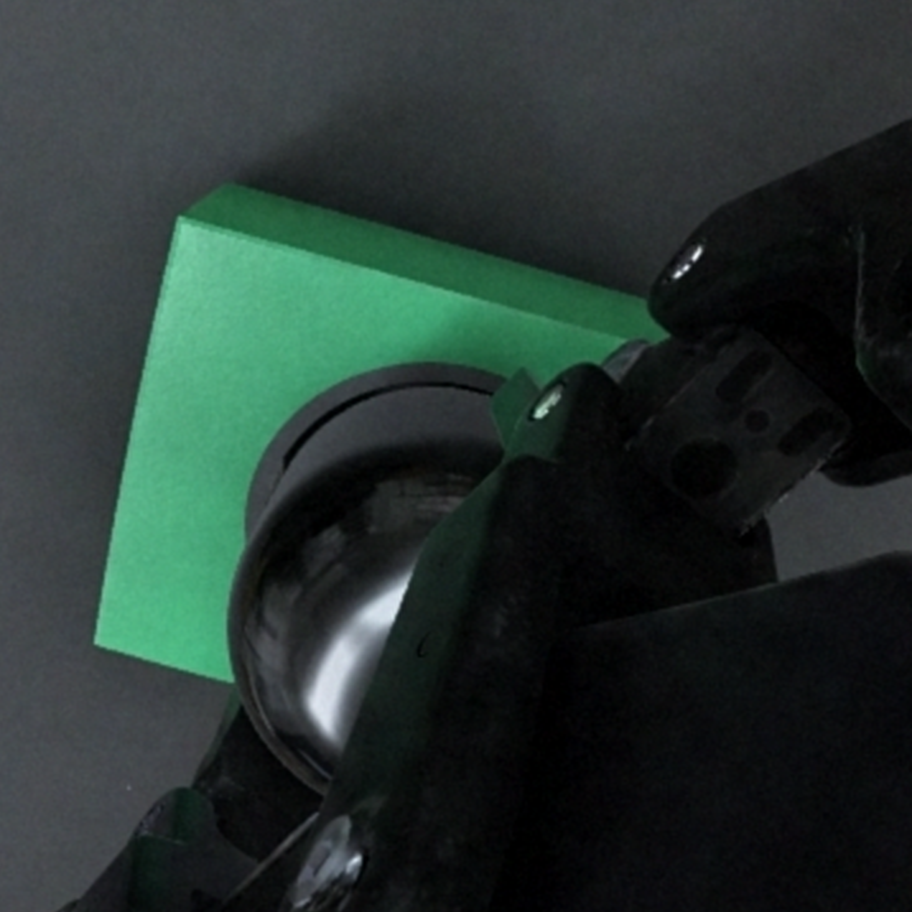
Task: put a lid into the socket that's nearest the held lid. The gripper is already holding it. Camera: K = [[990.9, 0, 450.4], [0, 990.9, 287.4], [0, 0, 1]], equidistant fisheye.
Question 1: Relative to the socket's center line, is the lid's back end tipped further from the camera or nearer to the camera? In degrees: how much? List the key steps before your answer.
Leading end at (433, 550)
10 mm back along its center line: (433, 570)
If it were straight, that would be at (435, 581)
The difference has a component of 9.8 px nearer to the camera
At about 5.76 px/mm, that's 9.8 / 5.76 = 1.7 mm
Its back end leans asin(1.7 / 10) = 10° that way, so its leading end points further from the camera
Answer: nearer, 10°
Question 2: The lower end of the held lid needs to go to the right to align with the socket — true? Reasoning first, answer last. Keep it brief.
Leading end at (433, 550), socket at (426, 535)
Gap along the axis ≈ 5.4 mm
Pushed straight in, it lands at (431, 535)
Its miss has a component of 5.2 px to the right
Scale that way ≈ 6.11 px/mm
Offset = 5.2 / 6.11 = 0.9 mm
Answer: no
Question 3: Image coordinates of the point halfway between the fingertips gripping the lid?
(424, 565)
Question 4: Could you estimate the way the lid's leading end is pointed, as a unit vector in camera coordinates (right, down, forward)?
[-0.02, -0.05, 1.00]
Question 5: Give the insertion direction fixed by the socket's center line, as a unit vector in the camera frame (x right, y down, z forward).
[-0.05, -0.22, 0.97]
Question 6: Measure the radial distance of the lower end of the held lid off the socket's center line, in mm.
0.9 mm
